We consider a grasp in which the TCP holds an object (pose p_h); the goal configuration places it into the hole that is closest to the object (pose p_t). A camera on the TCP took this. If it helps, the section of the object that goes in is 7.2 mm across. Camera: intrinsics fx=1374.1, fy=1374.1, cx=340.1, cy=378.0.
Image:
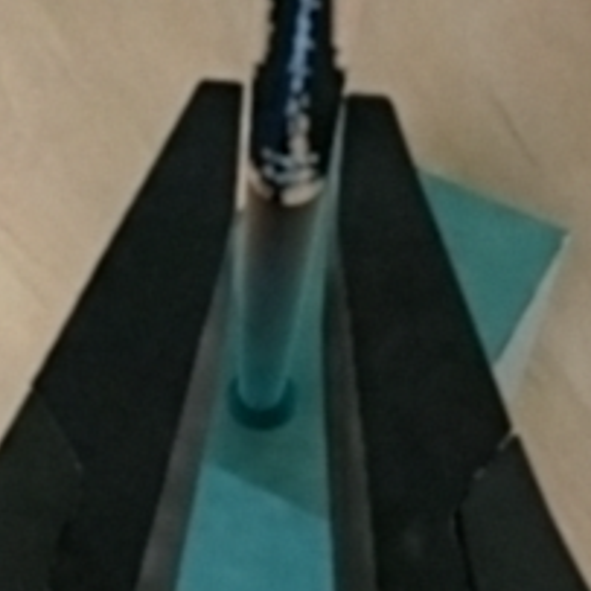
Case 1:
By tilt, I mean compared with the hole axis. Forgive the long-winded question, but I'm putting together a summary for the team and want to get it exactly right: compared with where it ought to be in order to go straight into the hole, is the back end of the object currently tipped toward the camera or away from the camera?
Toward
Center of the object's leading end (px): (260, 390)
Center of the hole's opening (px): (262, 399)
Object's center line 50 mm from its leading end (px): (273, 281)
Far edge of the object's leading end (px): (262, 369)
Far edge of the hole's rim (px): (264, 368)
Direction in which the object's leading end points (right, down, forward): [-0.09, 0.25, 0.96]
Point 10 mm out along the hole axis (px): (265, 359)
